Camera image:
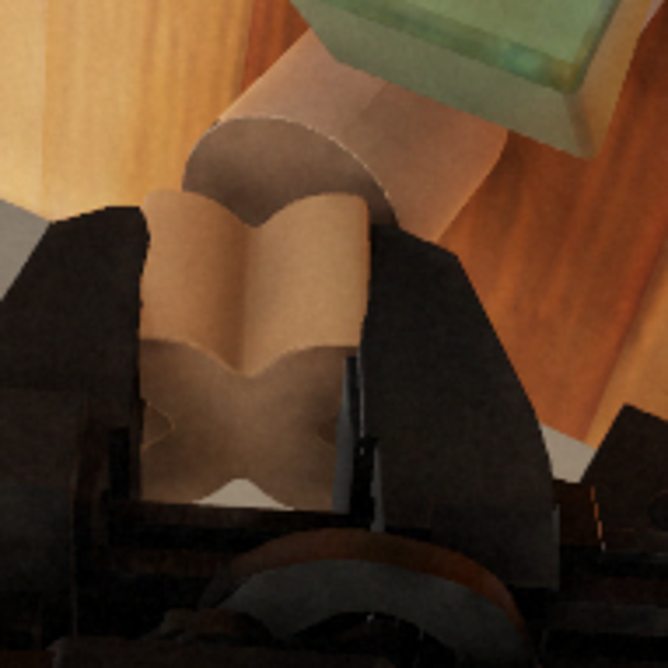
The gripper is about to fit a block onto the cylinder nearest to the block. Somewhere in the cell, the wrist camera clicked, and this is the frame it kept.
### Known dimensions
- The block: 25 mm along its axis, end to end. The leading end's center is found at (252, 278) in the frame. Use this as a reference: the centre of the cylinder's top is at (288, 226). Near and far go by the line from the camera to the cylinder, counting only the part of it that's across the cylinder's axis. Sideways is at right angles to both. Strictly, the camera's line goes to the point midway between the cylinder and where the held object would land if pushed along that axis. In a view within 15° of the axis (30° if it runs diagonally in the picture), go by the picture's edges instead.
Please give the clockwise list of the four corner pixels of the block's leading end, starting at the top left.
(141, 186), (369, 191), (355, 364), (146, 356)

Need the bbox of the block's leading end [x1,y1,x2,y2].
[141, 186, 369, 364]

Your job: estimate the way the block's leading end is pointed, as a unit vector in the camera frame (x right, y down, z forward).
[0.12, -0.66, 0.74]

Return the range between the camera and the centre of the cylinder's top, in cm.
19.1 cm

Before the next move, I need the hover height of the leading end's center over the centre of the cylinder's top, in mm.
7.7

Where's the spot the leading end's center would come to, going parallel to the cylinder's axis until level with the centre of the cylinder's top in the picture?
(283, 242)

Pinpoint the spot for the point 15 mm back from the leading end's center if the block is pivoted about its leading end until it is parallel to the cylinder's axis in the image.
(186, 355)

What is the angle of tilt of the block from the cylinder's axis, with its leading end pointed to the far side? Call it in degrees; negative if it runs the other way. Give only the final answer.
14

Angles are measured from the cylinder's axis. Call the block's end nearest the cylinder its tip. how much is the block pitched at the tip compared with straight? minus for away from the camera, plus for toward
-14°

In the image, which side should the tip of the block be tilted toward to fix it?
Right

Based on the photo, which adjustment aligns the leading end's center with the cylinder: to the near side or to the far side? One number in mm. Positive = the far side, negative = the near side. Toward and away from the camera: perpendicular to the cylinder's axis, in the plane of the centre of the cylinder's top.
-2.5

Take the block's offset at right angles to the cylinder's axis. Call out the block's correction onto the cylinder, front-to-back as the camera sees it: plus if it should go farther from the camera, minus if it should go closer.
-2.5 mm

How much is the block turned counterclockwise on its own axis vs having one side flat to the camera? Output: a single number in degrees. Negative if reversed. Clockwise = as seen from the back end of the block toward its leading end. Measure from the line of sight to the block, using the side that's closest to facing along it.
2

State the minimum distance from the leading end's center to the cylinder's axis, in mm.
2.6
